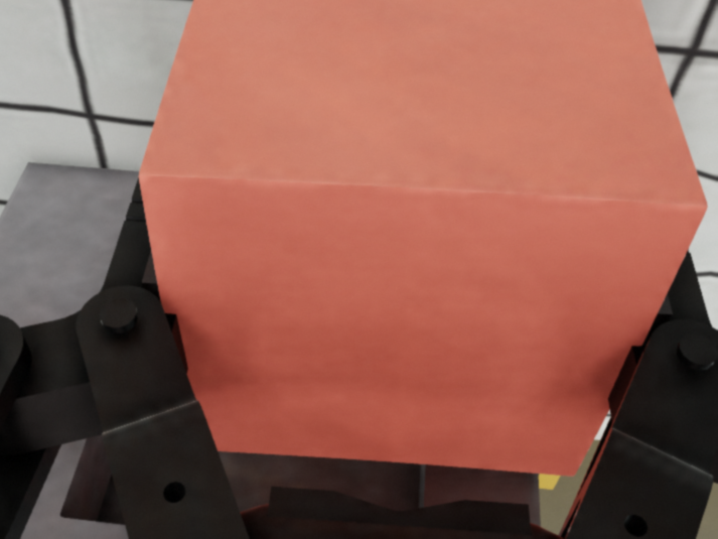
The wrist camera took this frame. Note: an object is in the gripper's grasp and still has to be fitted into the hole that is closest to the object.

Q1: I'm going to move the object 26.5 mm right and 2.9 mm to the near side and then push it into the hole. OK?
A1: No. That move goes the wrong way. Twist the object 3° clockwise, as seen from its tail end. Shift the object 26.5 mm left and 2.9 mm to the near side. Then slide it straight in.
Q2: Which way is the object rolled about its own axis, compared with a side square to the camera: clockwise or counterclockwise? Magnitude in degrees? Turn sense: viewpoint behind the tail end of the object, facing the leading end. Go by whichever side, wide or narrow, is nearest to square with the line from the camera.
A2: Counterclockwise, 2°
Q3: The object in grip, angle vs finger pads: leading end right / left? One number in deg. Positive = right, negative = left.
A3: 0
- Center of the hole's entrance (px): (268, 379)
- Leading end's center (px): (389, 311)
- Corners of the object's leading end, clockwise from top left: (249, 186), (541, 203), (576, 478), (195, 451)
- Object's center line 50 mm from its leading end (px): (406, 124)
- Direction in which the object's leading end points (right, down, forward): [0.00, 0.67, 0.74]
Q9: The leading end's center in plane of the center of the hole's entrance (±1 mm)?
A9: No
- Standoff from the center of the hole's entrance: 20.3 mm
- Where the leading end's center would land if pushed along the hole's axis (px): (385, 365)
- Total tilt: 1°
